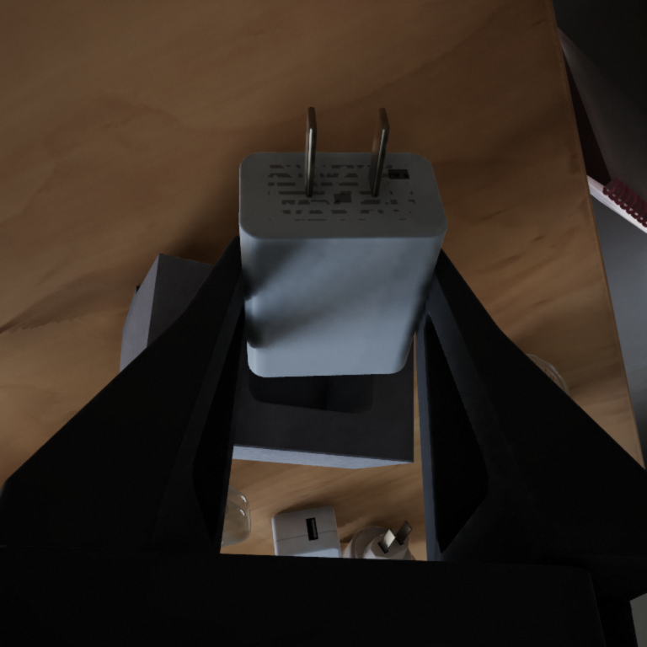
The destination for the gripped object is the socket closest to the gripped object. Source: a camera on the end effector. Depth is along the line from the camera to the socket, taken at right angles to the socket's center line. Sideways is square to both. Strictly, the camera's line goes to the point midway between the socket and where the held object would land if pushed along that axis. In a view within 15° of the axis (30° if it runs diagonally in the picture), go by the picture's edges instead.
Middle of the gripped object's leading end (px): [325, 336]
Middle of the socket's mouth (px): [314, 366]
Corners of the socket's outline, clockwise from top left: [254, 313], [374, 335], [372, 416], [247, 400]
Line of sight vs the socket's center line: 28°
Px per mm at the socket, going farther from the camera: 3.0
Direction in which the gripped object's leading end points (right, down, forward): [-0.06, 0.60, 0.80]
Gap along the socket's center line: 25.8 mm
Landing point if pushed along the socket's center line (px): [286, 357]
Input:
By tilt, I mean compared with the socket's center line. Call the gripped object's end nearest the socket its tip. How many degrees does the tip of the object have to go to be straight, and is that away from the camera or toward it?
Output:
8°, toward the camera
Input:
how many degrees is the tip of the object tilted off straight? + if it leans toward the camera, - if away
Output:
-8°
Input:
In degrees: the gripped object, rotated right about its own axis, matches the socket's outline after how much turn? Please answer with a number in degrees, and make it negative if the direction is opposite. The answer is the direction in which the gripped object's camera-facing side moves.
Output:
-2
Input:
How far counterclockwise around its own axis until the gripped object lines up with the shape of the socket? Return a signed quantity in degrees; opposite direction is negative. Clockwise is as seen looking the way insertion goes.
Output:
-2
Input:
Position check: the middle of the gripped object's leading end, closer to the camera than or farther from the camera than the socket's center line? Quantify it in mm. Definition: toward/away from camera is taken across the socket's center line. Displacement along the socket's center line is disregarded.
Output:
Closer, 7.0 mm
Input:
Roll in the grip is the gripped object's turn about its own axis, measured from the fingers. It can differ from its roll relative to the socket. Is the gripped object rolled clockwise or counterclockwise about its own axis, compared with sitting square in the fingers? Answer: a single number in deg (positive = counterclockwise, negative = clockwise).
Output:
5
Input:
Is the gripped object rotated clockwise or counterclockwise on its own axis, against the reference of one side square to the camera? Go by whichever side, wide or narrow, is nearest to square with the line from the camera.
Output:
Counterclockwise
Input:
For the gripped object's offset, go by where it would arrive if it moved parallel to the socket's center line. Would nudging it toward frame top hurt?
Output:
Yes
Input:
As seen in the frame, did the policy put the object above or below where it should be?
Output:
Above
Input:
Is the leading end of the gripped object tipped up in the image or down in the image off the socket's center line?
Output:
Down
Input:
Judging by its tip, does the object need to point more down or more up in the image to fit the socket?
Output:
up
